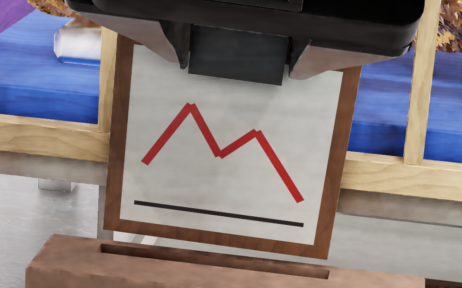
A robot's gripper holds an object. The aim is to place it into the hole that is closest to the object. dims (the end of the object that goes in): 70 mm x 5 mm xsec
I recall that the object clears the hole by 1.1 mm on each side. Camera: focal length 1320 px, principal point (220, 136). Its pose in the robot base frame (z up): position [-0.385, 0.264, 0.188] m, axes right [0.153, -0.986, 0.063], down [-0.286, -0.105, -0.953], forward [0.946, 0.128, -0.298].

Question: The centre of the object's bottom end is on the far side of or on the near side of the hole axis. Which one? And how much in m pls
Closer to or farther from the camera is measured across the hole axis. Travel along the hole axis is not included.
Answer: 0.0028 m to the far side
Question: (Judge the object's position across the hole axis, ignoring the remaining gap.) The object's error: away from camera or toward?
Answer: Away from the camera.
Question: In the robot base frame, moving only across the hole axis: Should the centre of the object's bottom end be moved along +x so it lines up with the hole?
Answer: no
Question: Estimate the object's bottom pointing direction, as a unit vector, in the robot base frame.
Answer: [0.21, 0.08, -0.98]
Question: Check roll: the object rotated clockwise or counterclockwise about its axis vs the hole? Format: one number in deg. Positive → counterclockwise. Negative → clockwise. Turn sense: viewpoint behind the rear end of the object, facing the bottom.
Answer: +5
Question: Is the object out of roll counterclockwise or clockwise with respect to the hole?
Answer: counterclockwise
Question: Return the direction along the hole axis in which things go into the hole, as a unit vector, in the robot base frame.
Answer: [0.00, 0.00, -1.00]
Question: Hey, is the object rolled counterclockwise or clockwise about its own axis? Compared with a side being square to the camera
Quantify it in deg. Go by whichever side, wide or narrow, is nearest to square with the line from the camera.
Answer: 1° clockwise
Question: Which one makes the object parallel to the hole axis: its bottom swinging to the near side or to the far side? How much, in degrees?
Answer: 12° to the near side
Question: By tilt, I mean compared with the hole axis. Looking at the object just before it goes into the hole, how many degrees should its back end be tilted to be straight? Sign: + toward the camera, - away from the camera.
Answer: -12°
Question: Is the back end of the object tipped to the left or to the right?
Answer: right
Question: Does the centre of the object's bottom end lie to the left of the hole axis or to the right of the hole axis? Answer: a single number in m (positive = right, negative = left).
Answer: +0.0005
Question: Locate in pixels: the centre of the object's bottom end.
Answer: (215, 240)
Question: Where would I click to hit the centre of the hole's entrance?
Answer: (212, 261)
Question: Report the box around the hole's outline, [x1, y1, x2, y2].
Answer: [95, 243, 329, 279]
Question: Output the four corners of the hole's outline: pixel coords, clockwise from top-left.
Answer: (101, 243), (329, 270), (328, 279), (95, 251)
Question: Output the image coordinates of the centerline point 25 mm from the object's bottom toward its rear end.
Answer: (224, 172)
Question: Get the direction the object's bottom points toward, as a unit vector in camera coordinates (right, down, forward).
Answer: [-0.11, 0.86, 0.50]
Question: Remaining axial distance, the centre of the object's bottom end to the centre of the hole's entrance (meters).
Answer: 0.0057 m
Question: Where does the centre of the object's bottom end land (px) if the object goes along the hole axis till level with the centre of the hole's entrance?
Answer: (214, 257)
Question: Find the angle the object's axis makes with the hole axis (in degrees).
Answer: 13
